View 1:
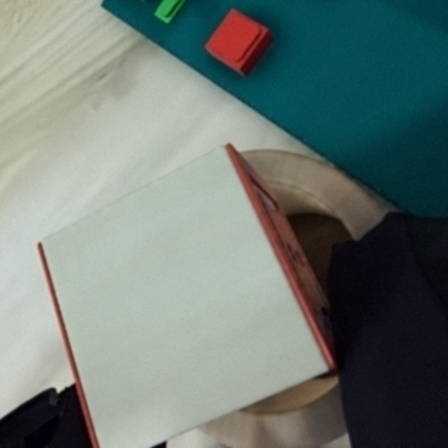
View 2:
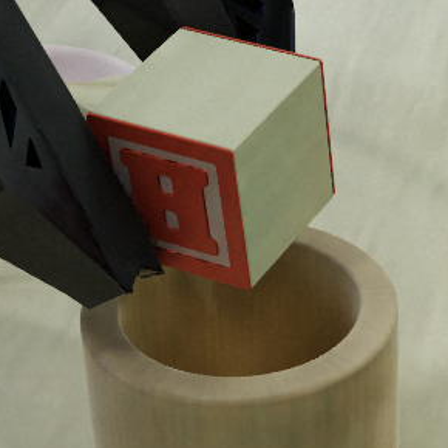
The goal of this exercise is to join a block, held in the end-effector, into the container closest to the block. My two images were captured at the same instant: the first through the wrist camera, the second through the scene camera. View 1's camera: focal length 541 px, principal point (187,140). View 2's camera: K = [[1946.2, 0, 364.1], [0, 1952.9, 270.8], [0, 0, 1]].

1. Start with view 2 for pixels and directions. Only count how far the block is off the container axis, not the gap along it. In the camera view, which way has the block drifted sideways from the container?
To the left

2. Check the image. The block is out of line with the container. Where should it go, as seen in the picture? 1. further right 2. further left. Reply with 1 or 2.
1

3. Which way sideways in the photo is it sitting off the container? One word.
left

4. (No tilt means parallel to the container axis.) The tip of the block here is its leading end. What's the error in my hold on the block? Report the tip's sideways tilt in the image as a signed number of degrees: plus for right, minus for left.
3.8°

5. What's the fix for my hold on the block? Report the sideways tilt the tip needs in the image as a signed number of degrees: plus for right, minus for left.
-3.8°

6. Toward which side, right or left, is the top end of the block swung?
left

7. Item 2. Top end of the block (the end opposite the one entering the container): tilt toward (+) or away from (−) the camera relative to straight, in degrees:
4.1°

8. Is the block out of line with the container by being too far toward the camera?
No

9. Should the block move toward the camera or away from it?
toward

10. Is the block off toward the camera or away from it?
away
